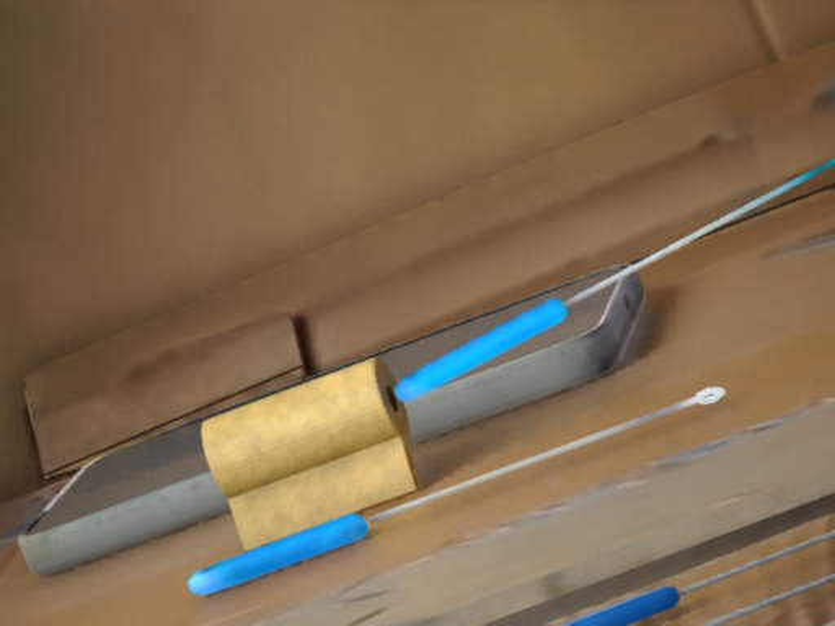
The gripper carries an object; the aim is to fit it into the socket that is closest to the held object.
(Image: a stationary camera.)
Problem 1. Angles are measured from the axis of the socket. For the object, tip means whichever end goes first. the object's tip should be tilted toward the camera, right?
no
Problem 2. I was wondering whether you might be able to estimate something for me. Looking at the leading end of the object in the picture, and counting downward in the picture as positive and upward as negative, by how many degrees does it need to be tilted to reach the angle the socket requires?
-8°
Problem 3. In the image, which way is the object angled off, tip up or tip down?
Tip down
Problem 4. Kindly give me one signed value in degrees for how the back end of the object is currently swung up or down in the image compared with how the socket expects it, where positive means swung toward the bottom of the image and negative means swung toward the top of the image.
-8°
